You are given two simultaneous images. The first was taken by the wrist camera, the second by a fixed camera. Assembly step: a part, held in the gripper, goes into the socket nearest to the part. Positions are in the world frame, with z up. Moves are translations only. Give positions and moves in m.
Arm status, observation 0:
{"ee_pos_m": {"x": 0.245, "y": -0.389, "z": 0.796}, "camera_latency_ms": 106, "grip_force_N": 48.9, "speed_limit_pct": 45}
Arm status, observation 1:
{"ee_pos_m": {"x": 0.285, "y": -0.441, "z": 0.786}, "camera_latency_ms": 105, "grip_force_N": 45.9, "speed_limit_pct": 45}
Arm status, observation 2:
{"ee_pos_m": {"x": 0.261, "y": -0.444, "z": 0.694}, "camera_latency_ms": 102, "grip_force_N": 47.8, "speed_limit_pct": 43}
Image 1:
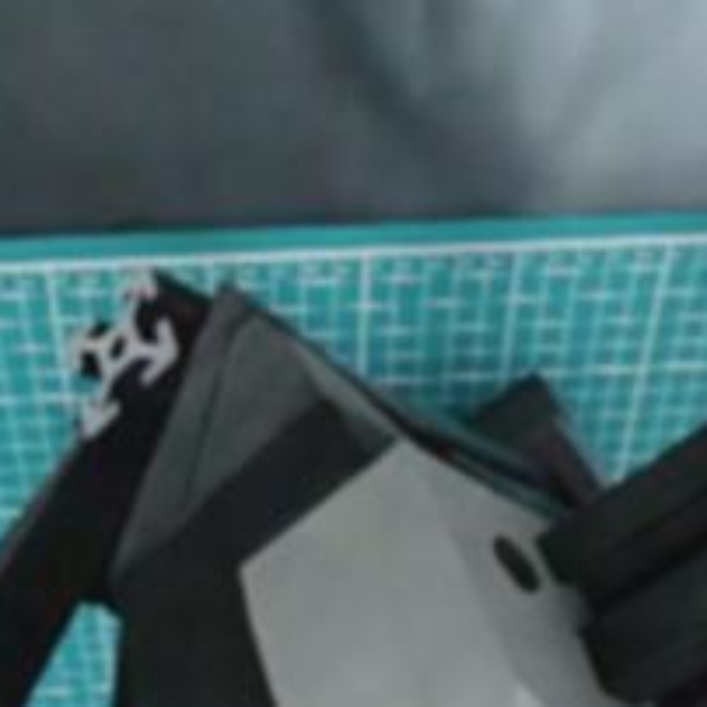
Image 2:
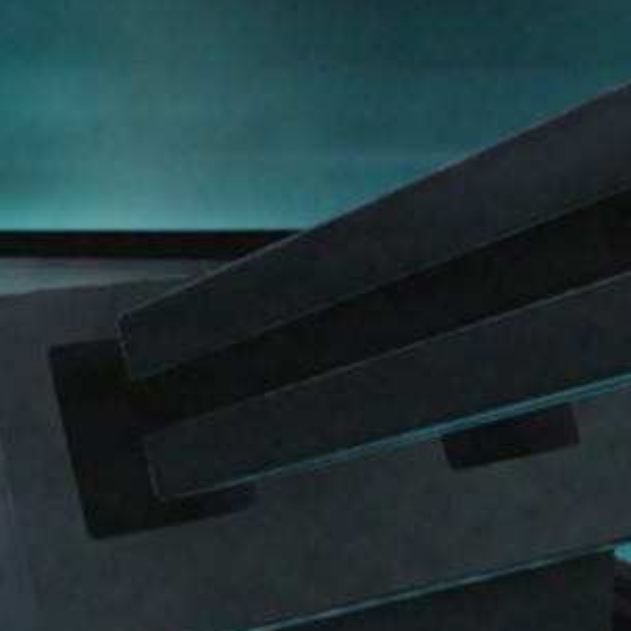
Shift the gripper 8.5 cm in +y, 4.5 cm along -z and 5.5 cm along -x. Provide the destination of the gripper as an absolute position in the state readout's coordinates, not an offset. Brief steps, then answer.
Now at {"x": 0.261, "y": -0.444, "z": 0.694}
Move by {"x": -0.055, "y": 0.085, "z": -0.045}
x: 0.261 - 0.055 = 0.206
y: -0.444 + 0.085 = -0.359
z: 0.694 - 0.045 = 0.649
=> {"x": 0.206, "y": -0.359, "z": 0.649}
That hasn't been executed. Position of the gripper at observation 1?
{"x": 0.285, "y": -0.441, "z": 0.786}
